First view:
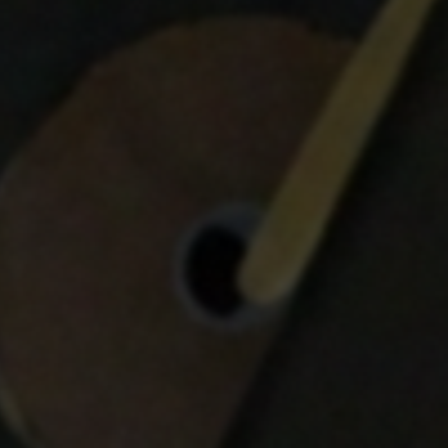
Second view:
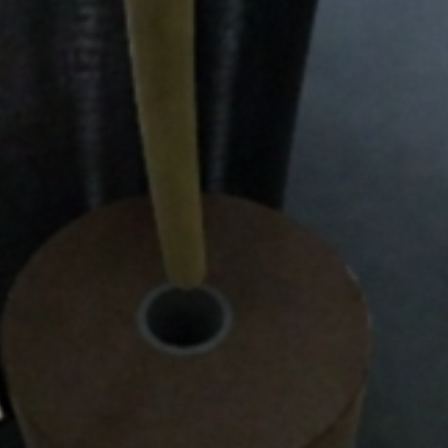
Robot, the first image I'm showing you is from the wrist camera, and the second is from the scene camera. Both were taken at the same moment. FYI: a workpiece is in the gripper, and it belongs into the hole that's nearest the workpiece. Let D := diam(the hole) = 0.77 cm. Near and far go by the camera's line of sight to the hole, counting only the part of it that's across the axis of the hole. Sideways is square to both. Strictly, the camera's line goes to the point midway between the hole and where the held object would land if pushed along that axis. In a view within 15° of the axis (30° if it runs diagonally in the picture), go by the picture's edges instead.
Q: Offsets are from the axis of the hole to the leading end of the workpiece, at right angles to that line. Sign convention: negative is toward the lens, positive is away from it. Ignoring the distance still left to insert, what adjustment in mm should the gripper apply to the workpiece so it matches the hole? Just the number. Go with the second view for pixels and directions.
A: -2.0
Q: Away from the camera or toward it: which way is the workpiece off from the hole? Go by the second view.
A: away
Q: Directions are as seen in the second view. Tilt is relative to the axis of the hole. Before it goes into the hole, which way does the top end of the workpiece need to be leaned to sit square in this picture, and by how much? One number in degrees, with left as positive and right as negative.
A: -6°
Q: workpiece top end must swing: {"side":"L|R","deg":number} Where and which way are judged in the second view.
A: {"side":"R","deg":6}
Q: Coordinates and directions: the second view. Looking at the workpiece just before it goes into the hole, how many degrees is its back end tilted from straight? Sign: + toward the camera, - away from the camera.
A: +2°
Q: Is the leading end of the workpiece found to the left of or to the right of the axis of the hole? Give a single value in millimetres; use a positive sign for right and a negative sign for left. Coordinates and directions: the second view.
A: 0.3
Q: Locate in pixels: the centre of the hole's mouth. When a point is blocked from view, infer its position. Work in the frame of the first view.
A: (235, 266)
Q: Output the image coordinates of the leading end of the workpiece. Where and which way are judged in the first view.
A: (261, 279)
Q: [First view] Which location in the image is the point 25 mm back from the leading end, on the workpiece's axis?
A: (295, 232)
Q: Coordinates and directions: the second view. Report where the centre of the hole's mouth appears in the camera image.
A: (184, 316)
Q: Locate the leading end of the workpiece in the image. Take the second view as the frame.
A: (187, 278)
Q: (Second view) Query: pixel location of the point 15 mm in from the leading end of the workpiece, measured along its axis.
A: (171, 154)
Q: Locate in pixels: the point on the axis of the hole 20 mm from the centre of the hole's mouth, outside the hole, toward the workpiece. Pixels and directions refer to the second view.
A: (184, 146)
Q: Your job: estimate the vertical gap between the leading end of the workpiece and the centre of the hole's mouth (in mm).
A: 3.1
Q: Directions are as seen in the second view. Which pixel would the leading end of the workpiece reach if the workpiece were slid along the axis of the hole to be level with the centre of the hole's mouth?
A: (188, 300)
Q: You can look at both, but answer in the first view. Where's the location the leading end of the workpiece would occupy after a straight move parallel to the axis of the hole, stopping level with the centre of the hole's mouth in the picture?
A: (257, 280)
